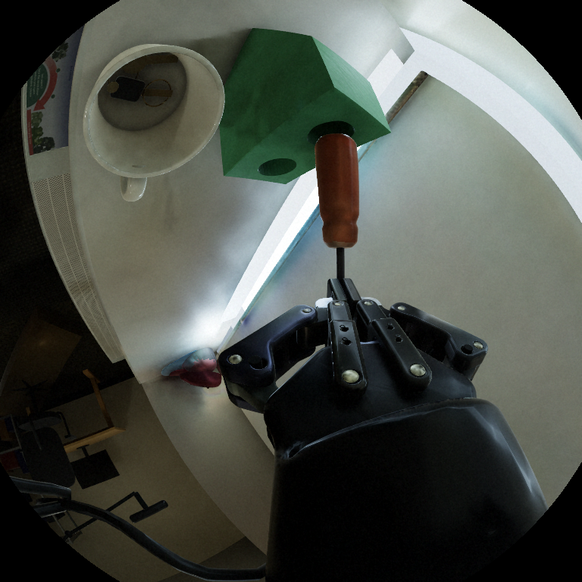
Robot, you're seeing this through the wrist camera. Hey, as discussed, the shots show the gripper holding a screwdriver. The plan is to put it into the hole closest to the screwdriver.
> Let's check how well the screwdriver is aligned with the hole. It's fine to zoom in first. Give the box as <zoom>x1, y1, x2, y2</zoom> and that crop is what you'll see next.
<zoom>250, 80, 500, 330</zoom>
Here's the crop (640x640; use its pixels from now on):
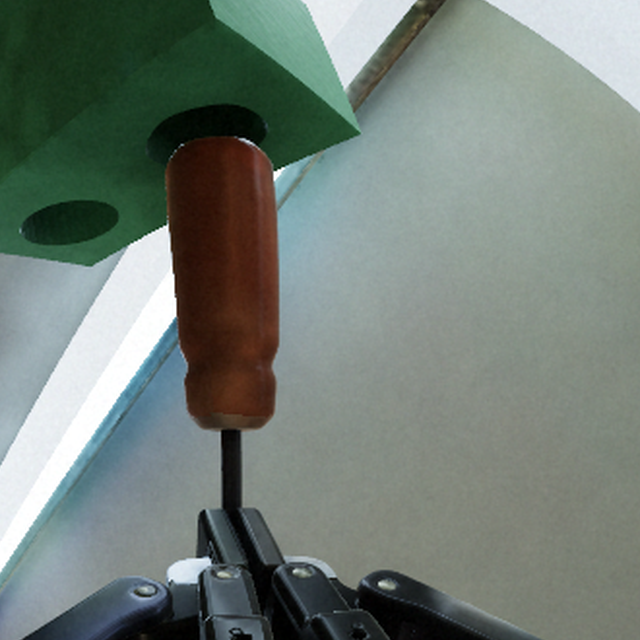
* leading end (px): (218, 158)
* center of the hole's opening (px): (206, 139)
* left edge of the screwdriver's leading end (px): (169, 163)
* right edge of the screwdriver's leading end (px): (267, 155)
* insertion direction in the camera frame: [-0.17, -0.98, -0.07]
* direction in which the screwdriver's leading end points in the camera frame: [-0.01, -0.99, -0.11]
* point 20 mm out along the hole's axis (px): (221, 193)
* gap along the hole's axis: 4.2 mm
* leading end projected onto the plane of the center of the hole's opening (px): (215, 147)

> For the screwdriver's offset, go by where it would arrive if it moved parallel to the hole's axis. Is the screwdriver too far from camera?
Yes

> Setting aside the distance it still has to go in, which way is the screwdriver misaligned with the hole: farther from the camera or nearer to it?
Farther

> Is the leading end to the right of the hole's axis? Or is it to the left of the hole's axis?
right

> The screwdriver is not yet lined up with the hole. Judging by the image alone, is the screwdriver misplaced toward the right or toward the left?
Toward the right

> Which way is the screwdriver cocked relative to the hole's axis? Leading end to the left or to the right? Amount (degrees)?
9.0 deg right
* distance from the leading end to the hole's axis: 6.2 mm
